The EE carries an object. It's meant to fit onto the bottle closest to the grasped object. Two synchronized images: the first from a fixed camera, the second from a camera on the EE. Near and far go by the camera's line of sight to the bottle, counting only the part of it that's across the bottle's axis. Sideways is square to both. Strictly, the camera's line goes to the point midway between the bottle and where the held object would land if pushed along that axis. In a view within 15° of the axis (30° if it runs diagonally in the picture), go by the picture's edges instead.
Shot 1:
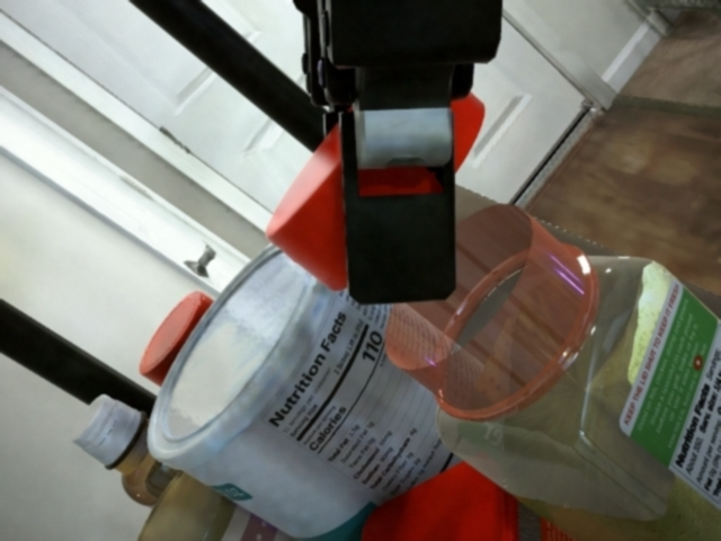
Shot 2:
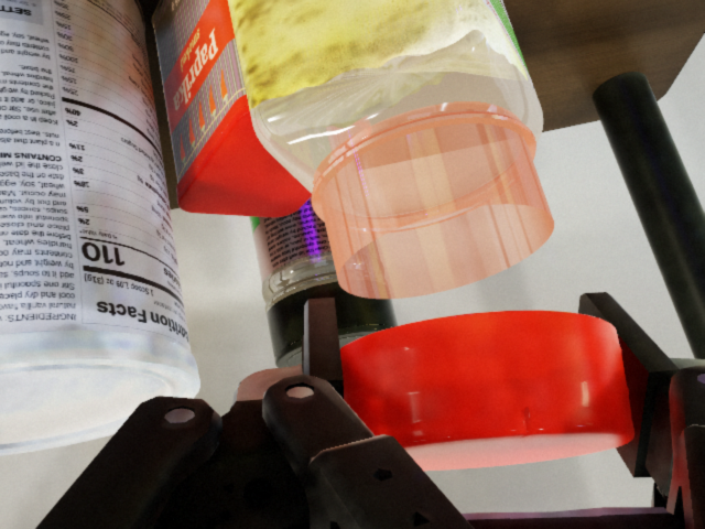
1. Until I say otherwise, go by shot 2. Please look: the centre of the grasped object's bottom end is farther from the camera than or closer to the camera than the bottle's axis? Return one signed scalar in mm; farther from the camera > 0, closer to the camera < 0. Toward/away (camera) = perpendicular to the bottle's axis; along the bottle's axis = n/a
-9

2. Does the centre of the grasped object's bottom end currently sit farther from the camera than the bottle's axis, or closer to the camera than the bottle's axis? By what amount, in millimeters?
Closer, 9 mm

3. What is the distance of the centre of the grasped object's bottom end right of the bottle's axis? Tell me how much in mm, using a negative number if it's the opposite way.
0

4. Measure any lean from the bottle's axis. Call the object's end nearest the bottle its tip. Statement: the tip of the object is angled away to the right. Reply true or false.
true

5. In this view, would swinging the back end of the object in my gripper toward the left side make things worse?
Yes

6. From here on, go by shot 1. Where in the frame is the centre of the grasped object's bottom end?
[404, 196]

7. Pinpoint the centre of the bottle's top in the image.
[505, 325]

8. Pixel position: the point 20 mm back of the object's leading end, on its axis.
[337, 141]

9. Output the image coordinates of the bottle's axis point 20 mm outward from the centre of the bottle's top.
[449, 280]

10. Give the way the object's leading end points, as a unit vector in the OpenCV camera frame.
[0.77, 0.59, 0.22]

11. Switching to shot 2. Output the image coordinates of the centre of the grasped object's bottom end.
[471, 351]

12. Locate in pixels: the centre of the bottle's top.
[424, 183]

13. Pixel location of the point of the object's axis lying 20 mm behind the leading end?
[483, 454]

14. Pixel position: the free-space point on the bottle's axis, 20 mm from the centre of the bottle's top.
[447, 263]

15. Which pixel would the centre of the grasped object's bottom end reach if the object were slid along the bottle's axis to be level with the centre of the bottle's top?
[418, 167]

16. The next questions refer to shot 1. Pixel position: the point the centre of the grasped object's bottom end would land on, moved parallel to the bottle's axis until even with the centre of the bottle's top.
[523, 297]

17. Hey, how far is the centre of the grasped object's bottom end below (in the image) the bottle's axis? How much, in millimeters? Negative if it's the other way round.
-8

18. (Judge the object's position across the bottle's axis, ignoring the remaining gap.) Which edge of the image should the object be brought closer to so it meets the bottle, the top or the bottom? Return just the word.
bottom

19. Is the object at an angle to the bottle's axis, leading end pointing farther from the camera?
No
